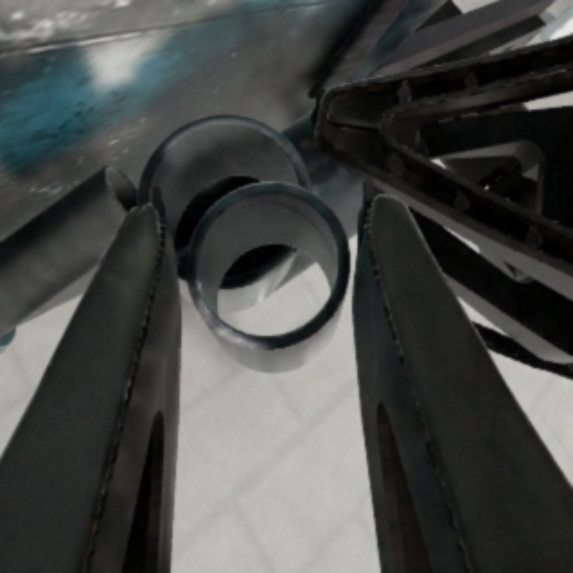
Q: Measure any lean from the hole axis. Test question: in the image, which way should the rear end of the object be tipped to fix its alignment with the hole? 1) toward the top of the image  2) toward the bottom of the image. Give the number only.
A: 2

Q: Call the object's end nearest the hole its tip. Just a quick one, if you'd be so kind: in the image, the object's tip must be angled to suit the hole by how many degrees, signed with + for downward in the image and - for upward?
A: -6°

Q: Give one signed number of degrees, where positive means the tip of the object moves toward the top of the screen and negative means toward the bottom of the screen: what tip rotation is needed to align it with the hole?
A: 6

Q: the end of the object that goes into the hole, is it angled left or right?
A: right

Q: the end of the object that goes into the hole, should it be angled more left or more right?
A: left

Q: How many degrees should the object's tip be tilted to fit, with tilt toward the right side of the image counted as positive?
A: -5°

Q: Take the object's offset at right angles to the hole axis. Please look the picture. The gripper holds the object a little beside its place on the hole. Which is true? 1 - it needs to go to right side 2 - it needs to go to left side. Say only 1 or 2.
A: 2

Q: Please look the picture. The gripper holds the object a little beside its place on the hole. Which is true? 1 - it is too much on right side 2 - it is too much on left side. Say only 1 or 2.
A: 1

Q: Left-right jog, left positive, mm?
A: 7.7 mm

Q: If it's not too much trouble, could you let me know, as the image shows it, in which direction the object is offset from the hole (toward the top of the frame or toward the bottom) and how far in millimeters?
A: Toward the bottom of the frame, 16.1 mm

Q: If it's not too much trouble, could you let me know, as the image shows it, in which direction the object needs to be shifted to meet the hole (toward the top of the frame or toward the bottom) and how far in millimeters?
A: Toward the top of the frame, 16.1 mm

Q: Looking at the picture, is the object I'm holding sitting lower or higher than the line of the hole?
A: lower
